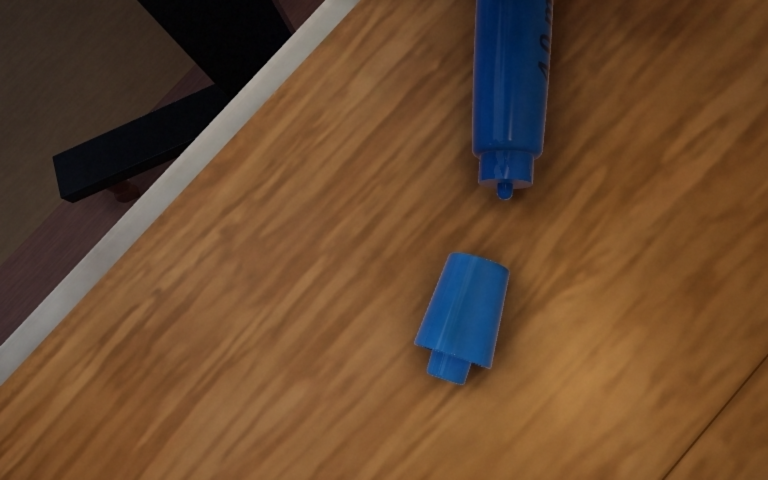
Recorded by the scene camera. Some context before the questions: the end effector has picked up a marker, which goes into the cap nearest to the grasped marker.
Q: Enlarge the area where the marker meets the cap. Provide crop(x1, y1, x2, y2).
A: crop(340, 0, 650, 310)
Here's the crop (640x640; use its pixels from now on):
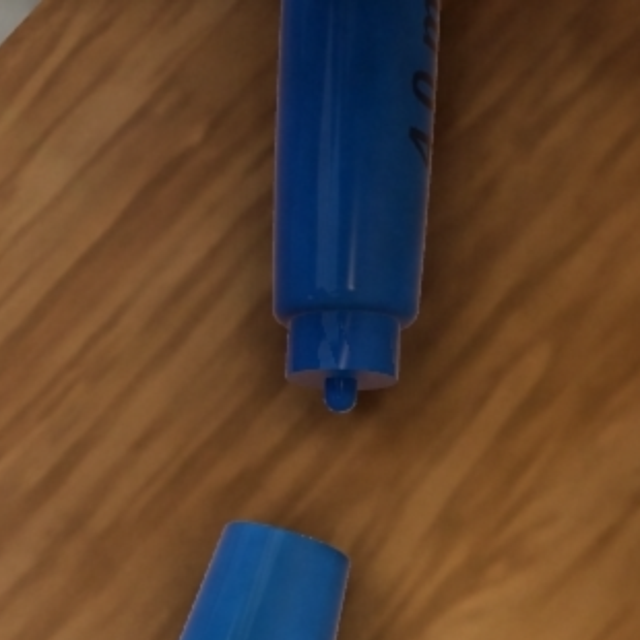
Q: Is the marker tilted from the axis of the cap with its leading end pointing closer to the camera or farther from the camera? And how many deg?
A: Farther, 7°
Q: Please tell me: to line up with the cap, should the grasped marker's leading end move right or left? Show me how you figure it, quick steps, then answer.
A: Leading end at (339, 412), cap at (287, 542)
Gap along the axis ≈ 15.4 mm
Pushed straight in, it lands at (301, 543)
Its miss has a component of 12.9 px right
Scale that way ≈ 9.21 px/mm
Offset = 12.9 / 9.21 = 1.4 mm
Final answer: Left
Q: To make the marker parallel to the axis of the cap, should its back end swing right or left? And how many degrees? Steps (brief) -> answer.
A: Leading end at (339, 412)
30 mm back along its center line: (352, 152)
If it were straight, that would be at (410, 173)
The difference has a component of 60.9 px left
At about 8.82 px/mm, that's 60.9 / 8.82 = 6.9 mm
Its back end leans asin(6.9 / 30) = 13° that way, so its leading end points right
Final answer: Right, 13°
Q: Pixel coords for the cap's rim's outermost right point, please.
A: (345, 559)
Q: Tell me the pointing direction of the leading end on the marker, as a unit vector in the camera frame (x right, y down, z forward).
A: [-0.07, 0.99, -0.09]
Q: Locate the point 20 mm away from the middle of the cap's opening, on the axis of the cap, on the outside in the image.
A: (337, 377)
